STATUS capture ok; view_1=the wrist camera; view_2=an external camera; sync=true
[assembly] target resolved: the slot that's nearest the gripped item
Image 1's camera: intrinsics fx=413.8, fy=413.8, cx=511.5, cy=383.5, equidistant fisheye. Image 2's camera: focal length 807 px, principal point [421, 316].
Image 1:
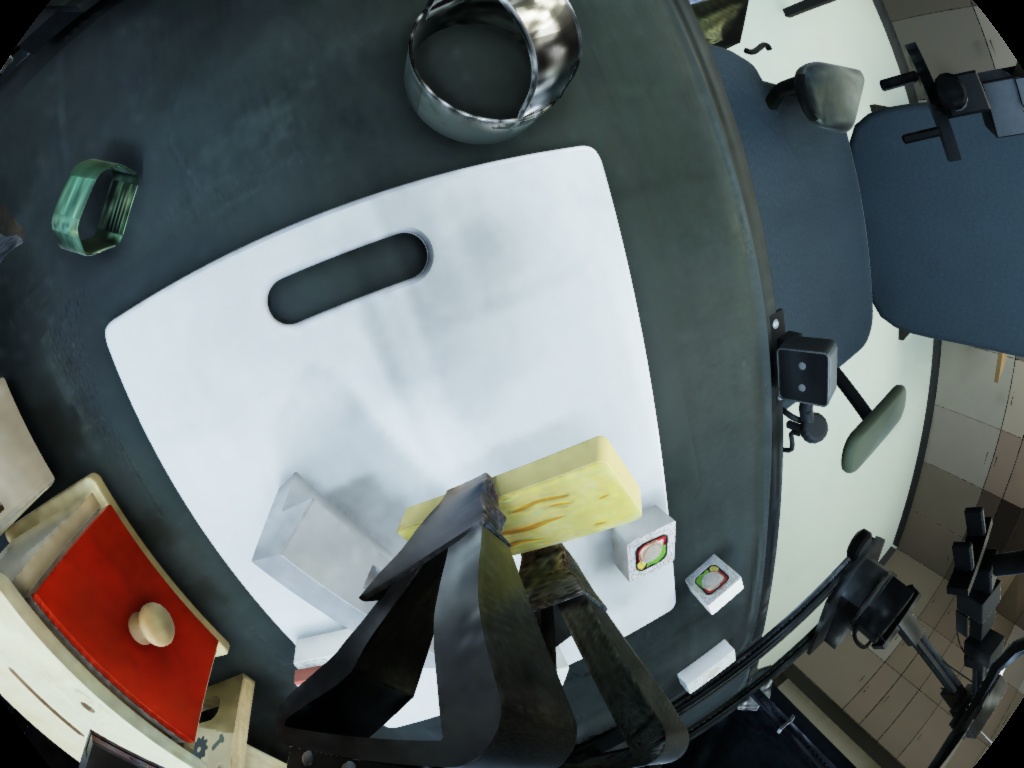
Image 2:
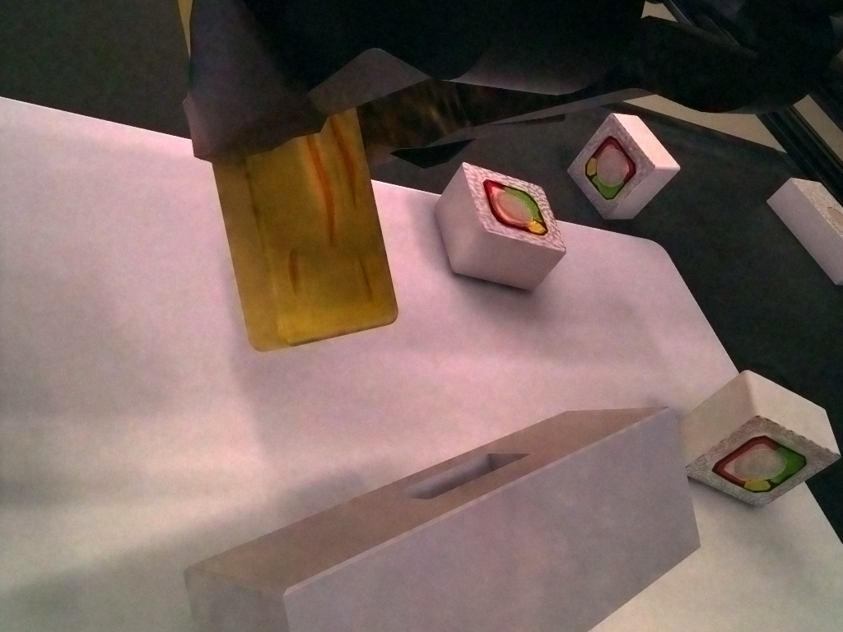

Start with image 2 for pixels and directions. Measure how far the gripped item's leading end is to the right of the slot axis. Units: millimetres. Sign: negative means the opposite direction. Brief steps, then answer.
Leading end at [328, 338], slot at [461, 474]
Gap along the axis ≈ 28.2 mm
Pushed straight in, it lands at [361, 496]
Its miss has a component of 102.0 px to the left
Scale that way ≈ 5.71 px/mm
Offset = 102.0 / 5.71 = 17.9 mm
Answer: -17.9

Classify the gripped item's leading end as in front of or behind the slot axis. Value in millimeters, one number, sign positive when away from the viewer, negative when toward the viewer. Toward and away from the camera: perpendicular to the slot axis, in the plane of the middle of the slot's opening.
-0.1

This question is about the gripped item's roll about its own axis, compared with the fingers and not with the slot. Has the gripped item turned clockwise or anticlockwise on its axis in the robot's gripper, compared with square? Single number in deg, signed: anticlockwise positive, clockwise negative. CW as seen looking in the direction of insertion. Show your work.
Across its leading end, its midline runs from [267, 352] to [383, 326]
Square in the fingers, that would run from [271, 351] to [379, 327]
So it's rolled about 5° clockwise
Answer: -5

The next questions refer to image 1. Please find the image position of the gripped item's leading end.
[423, 540]

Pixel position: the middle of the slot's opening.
[392, 593]

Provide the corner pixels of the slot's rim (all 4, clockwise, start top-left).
[372, 564], [418, 597], [411, 619], [362, 587]

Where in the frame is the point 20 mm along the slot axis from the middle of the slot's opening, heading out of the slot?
[425, 588]

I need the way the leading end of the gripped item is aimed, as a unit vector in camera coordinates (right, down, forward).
[-0.81, 0.41, 0.43]

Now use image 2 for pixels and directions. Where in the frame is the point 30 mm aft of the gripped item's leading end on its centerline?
[293, 169]

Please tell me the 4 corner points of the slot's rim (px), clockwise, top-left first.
[385, 496], [487, 453], [531, 453], [429, 499]

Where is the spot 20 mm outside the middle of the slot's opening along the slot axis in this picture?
[438, 363]

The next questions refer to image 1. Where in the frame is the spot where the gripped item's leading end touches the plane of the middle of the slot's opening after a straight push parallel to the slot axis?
[376, 551]
